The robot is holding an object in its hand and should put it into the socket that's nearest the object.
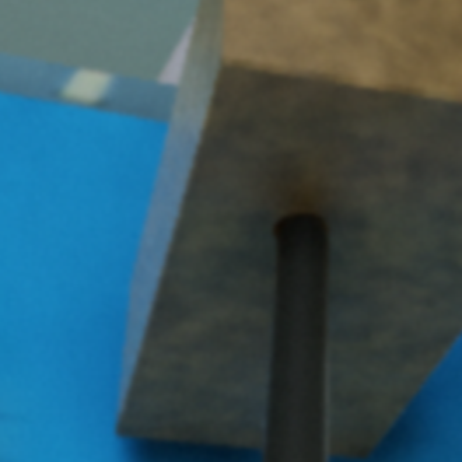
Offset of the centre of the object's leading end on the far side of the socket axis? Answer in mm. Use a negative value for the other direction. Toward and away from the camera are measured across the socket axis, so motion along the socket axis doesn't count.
-2.2
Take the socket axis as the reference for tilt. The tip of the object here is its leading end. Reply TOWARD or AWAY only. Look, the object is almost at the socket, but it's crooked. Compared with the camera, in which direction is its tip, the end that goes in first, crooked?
AWAY
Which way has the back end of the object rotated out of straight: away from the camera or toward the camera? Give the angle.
Toward the camera, 10°
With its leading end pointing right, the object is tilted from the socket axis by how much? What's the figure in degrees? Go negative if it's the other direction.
4
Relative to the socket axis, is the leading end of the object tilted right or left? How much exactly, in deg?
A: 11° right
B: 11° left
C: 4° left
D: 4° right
D
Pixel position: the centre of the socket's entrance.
(300, 230)
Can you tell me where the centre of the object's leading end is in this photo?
(303, 223)
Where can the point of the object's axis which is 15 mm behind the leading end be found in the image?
(300, 317)
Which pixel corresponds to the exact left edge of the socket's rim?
(272, 231)
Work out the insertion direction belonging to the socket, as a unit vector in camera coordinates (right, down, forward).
[-0.01, -0.69, 0.72]
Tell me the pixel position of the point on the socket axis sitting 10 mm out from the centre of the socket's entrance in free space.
(304, 299)
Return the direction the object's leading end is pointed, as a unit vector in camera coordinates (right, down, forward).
[0.08, -0.55, 0.83]
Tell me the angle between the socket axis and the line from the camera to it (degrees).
55
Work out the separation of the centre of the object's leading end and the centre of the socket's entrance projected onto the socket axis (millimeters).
0.5
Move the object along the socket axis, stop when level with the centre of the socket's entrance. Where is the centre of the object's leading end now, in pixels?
(303, 220)
